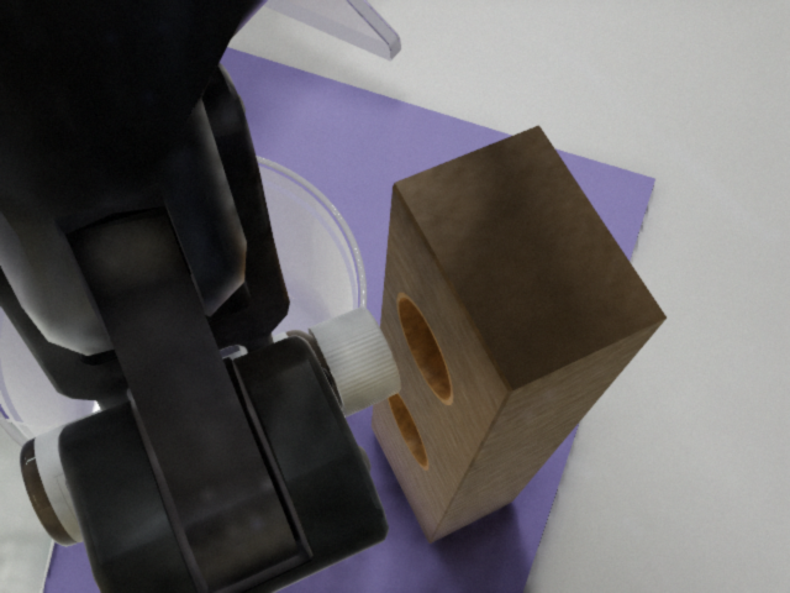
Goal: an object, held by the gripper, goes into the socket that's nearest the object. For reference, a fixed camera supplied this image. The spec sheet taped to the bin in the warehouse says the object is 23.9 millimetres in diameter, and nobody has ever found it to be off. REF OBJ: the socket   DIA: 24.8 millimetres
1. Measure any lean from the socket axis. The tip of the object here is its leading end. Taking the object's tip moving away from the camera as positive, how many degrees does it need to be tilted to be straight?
2°
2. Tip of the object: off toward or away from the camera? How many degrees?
Toward, 2°
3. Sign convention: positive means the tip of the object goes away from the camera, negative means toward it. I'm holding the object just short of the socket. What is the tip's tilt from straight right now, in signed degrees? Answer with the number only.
-2
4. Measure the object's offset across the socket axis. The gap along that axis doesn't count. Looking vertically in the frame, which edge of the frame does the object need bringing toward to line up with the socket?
The bottom edge
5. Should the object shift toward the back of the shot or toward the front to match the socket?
Toward the front
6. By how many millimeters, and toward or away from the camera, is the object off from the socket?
3.8 mm away from the camera.
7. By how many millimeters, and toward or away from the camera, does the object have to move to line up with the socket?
3.8 mm toward the camera.
